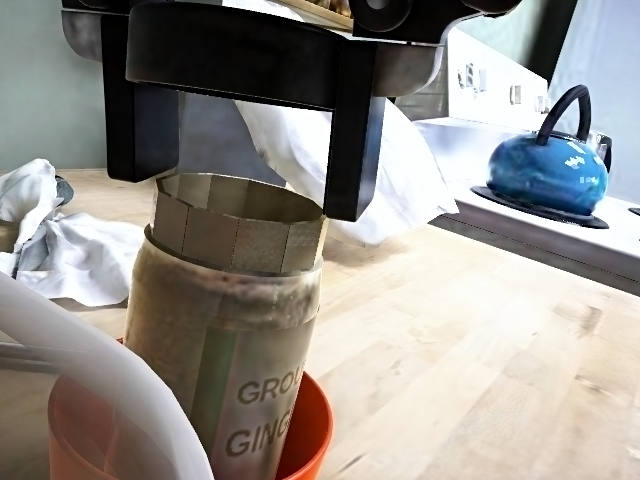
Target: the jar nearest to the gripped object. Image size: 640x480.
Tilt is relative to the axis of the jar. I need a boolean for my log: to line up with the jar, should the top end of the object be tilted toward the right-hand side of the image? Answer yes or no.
yes

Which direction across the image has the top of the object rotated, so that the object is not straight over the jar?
Left

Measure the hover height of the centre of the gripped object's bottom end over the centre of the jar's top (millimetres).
22.5 mm

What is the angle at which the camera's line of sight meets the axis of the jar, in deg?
76.5°

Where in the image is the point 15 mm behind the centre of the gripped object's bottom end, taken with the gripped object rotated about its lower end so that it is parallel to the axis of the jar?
(251, 30)

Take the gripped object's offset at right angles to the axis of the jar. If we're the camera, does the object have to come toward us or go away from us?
away from us

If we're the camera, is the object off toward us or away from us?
toward us

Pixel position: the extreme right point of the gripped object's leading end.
(346, 114)

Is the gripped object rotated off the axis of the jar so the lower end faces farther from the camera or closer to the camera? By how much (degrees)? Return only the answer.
Closer, 4.6°

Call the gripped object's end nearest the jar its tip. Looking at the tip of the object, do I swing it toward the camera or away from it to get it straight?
Away

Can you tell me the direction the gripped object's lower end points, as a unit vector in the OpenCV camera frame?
[-0.13, 0.97, 0.22]

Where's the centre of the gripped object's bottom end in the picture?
(239, 100)

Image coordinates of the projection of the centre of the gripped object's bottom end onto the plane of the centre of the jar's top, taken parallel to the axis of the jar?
(223, 195)

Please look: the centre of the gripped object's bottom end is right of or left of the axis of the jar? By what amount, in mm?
Left, 5.0 mm

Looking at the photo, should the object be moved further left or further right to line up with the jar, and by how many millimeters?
Further right, 5.0 mm

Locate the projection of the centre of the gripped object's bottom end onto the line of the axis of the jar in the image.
(261, 103)

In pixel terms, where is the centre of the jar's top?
(244, 195)
